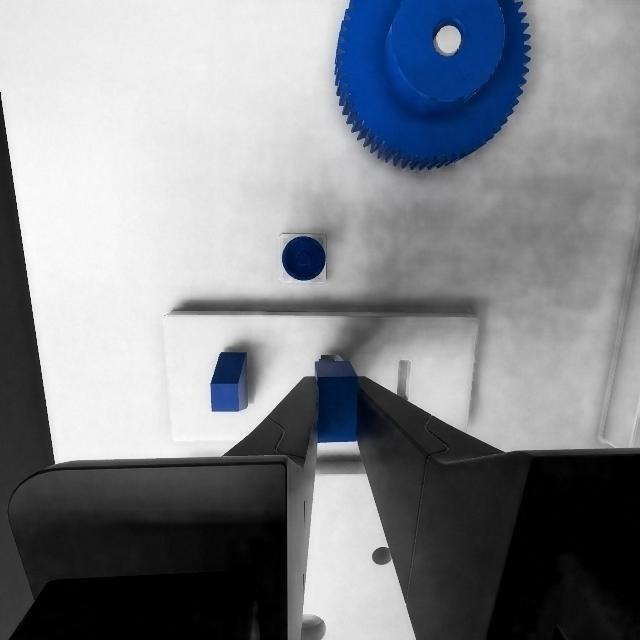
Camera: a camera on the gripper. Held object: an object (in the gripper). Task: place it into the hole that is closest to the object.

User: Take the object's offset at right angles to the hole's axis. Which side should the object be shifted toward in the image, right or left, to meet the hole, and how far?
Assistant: Right, 1.9 mm
